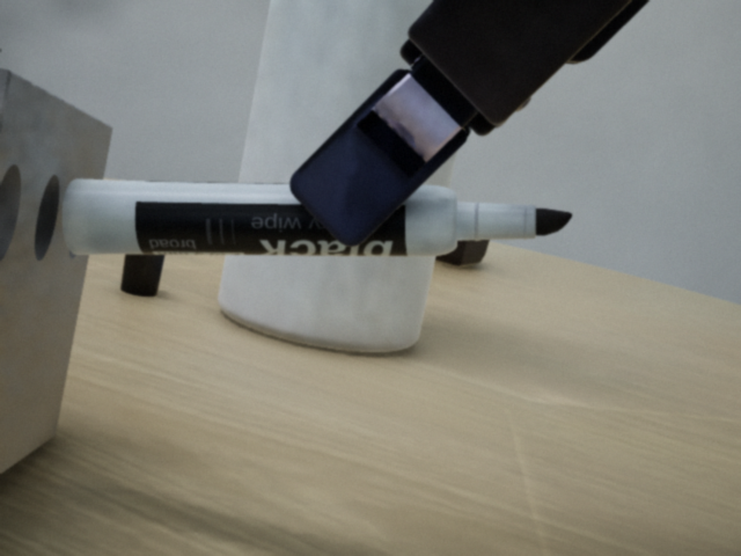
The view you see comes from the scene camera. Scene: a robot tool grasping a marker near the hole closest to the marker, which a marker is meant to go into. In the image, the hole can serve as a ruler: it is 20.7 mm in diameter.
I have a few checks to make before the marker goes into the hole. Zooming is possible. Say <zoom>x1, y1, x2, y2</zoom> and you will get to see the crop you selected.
<zoom>0, 10, 460, 470</zoom>
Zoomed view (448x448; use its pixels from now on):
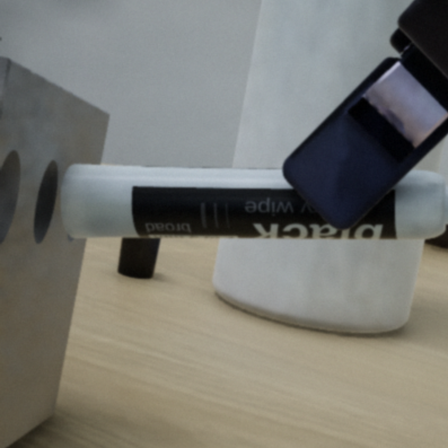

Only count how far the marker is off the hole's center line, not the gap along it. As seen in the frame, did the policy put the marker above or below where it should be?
Above

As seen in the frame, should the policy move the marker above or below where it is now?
Below

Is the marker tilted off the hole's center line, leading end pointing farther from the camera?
Yes

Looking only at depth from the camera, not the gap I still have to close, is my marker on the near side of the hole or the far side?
It's on the far side.

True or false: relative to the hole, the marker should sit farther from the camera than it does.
False

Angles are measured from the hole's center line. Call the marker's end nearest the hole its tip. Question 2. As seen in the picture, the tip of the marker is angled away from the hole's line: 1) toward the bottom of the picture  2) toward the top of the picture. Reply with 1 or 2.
1

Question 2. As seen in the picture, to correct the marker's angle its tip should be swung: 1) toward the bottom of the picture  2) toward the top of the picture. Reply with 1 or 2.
2

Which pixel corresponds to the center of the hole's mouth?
(46, 202)

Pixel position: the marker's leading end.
(73, 201)

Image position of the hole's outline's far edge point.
(54, 203)

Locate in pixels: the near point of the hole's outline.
(36, 200)

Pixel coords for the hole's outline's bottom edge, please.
(38, 244)

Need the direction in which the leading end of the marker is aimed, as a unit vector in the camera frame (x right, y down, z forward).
[-0.99, -0.02, 0.13]

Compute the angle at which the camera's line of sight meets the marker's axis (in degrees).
70°

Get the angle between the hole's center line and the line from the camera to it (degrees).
78°

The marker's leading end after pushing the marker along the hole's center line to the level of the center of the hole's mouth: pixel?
(54, 197)

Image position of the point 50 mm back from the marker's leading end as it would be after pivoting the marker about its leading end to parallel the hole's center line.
(270, 238)
